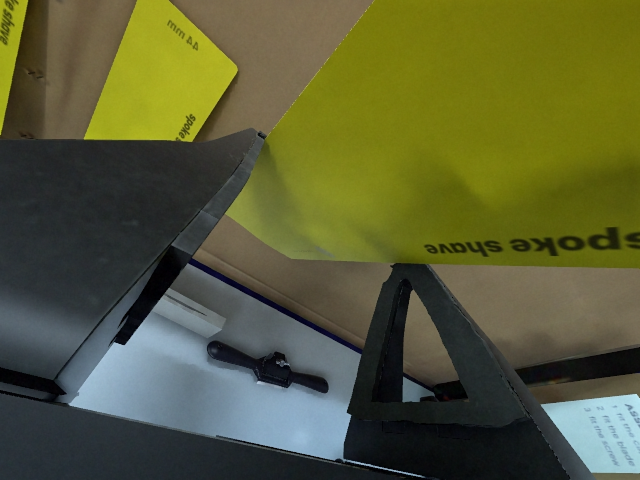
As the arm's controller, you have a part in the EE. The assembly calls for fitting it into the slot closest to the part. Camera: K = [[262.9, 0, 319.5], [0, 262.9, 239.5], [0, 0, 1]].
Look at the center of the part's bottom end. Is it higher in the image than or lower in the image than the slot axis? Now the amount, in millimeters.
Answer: Lower, 1.2 mm

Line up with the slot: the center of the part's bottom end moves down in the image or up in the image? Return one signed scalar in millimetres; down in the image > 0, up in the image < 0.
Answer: -1.2

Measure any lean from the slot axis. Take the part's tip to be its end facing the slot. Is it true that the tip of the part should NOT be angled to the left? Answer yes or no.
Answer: no

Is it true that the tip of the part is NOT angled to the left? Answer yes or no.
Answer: yes

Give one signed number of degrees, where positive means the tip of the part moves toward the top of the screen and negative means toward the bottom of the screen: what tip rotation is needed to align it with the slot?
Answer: -32
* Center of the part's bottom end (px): [254, 234]
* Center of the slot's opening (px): [177, 301]
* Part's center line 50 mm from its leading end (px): [275, 229]
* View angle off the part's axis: 16°
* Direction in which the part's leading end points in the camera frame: [-0.48, 0.05, 0.87]
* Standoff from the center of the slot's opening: 159.1 mm
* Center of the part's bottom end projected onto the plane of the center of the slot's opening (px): [178, 302]
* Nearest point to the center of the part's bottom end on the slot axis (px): [253, 232]
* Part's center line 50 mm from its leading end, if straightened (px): [293, 199]
